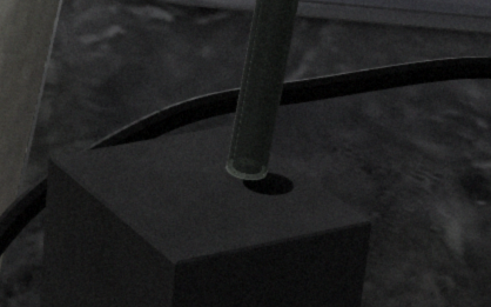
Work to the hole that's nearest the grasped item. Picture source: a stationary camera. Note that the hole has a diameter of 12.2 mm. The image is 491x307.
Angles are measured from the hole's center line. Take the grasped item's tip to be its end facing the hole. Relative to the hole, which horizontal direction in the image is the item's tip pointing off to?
Left
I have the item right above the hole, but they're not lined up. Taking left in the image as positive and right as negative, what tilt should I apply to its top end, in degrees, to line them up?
4°
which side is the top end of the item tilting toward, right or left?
right
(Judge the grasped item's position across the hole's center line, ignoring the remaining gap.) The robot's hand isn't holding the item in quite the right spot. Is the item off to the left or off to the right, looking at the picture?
It's off to the left.
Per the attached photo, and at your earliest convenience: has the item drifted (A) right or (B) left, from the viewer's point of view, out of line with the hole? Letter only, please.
B
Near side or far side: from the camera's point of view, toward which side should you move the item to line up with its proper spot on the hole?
Near side
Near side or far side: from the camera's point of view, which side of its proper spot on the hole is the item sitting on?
Far side
